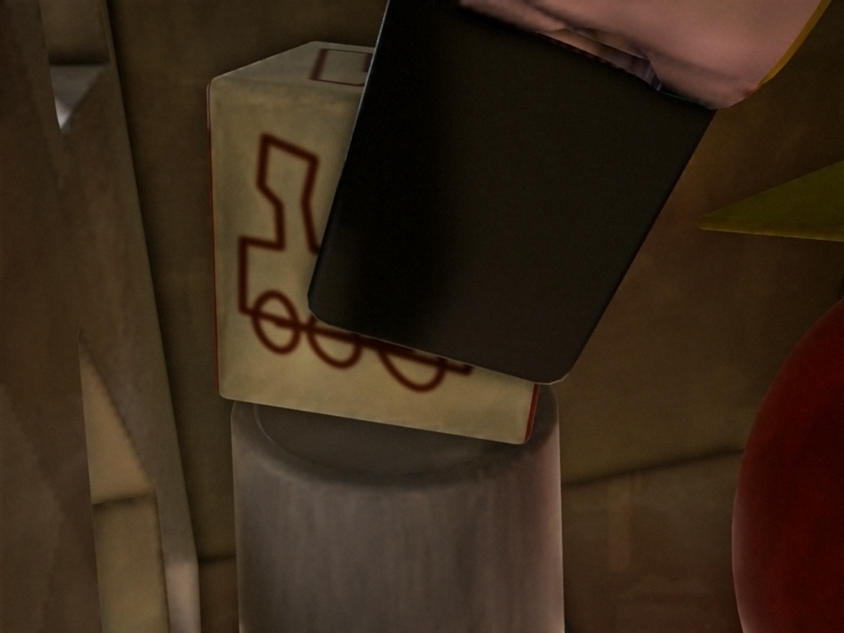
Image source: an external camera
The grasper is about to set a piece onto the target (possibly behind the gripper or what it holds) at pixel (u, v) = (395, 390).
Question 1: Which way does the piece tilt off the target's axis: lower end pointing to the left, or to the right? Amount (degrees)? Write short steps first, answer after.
Lower end at (396,352)
10 mm back along its center line: (403,269)
If it were straight, that would be at (394,267)
The difference has a component of 9.3 px to the right
At about 9.51 px/mm, that's 9.3 / 9.51 = 1.0 mm
Its rear end leans asin(1.0 / 10) = 6° that way, so its lower end points to the left
=> 6° left
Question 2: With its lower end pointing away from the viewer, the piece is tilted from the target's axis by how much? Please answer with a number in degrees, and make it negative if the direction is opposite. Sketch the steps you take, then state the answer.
Lower end at (396,352)
10 mm back along its center line: (403,269)
If it were straight, that would be at (394,267)
The difference has a component of 1.2 px toward the viewer
At about 3.32 px/mm, that's 1.2 / 3.32 = 0.4 mm
Its rear end leans asin(0.4 / 10) = 2° that way, so its lower end points away from the viewer
=> 2
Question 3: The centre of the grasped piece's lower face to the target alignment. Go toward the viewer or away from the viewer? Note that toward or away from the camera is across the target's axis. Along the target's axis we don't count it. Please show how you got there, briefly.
Lower end at (396,352), target at (395,390)
Gap along the axis ≈ 5.7 mm
Pushed straight on, it lands at (397,397)
Its miss has a component of 6.7 px toward the viewer
Scale that way ≈ 4.34 px/mm
Offset = 6.7 / 4.34 = 1.5 mm
=> away
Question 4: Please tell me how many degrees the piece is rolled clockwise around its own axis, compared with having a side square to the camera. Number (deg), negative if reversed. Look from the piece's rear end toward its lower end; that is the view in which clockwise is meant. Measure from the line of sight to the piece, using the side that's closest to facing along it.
8
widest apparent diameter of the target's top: 328 px
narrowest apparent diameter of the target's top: 165 px
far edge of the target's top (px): (393,323)
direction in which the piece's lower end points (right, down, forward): [-0.09, 0.90, 0.44]
